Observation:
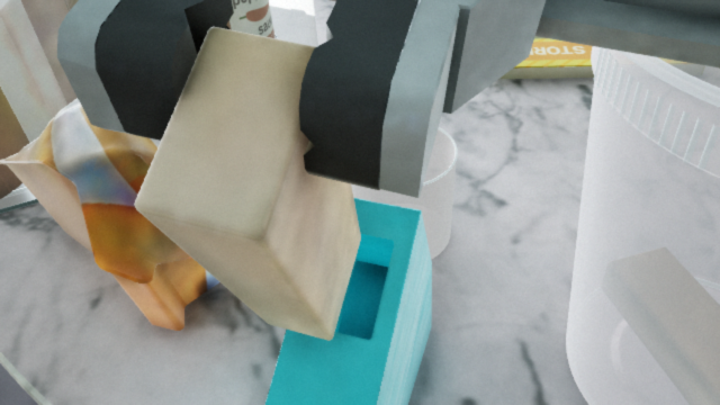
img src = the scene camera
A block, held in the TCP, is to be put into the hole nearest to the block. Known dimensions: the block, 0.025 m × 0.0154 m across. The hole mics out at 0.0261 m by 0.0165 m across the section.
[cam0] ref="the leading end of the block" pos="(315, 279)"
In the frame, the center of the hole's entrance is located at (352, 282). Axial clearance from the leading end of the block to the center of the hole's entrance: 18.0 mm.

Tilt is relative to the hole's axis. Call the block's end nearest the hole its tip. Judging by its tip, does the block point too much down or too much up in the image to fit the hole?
down
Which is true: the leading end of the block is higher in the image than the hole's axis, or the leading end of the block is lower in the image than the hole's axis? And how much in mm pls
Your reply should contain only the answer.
2.8 mm lower
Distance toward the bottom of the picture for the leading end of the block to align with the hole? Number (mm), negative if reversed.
-2.8
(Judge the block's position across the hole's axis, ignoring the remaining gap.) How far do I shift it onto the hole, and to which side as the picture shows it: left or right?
5.4 mm to the right
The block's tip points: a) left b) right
a
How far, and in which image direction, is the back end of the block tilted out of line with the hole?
6° to the right
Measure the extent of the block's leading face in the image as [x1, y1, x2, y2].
[266, 221, 362, 342]
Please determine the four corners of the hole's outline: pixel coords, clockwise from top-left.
(334, 228), (395, 240), (371, 340), (308, 325)
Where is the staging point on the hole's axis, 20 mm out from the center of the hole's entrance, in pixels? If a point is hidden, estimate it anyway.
(337, 264)
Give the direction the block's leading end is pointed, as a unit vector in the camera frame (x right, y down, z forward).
[0.06, 0.36, 0.93]
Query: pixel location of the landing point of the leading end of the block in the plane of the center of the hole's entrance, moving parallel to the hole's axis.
(331, 294)
